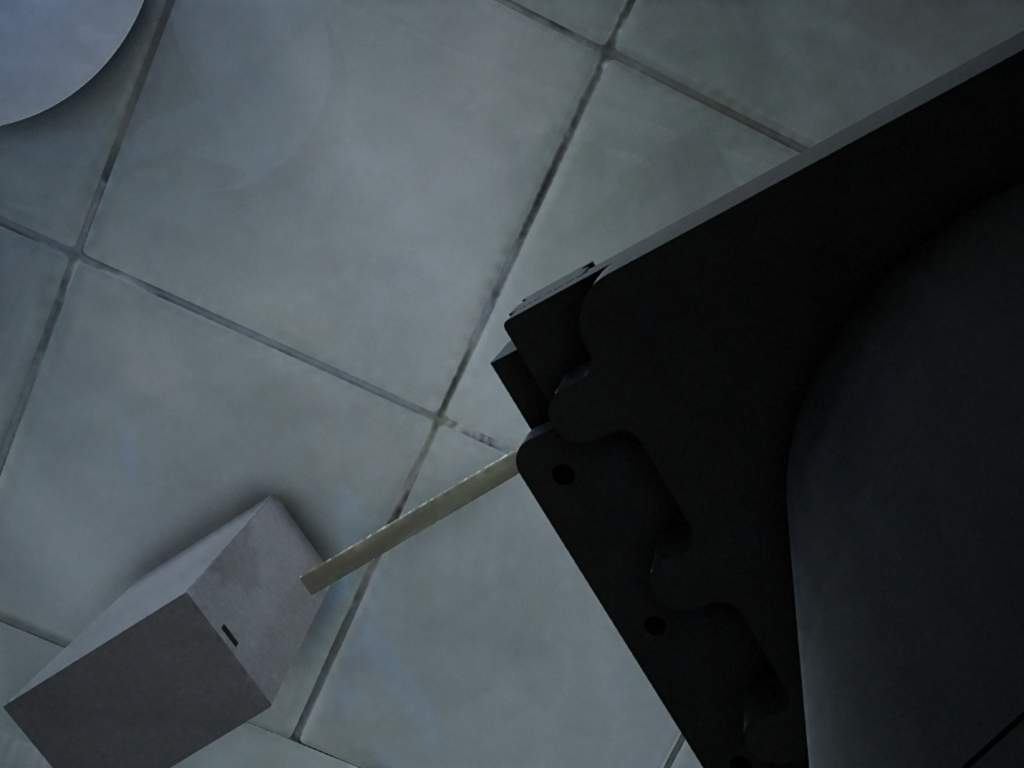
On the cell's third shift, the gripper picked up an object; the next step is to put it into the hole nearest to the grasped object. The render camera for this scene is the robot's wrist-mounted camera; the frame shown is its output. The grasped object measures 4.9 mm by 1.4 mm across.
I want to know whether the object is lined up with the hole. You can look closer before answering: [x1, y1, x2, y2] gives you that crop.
[190, 450, 430, 690]
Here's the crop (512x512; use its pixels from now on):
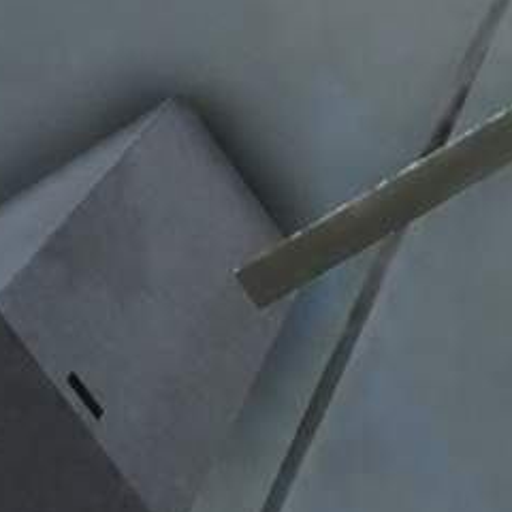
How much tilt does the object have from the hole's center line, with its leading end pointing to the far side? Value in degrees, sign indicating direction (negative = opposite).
-2
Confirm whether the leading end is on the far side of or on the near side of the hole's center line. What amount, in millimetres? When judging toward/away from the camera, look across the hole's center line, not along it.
Far side, 1.9 mm
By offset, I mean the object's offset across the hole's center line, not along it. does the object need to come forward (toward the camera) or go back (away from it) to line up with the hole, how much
forward, 1.9 mm
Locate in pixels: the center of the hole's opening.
(85,395)
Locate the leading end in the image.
(247,289)
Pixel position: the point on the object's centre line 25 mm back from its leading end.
(454,167)
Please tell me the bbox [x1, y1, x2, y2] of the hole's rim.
[65, 370, 104, 421]
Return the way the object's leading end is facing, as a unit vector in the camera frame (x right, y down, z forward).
[-0.86, 0.51, 0.05]
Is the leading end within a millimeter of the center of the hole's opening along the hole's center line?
No
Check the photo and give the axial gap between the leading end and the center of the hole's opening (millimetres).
19.7 mm
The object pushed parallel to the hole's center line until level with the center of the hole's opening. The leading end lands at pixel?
(91,386)
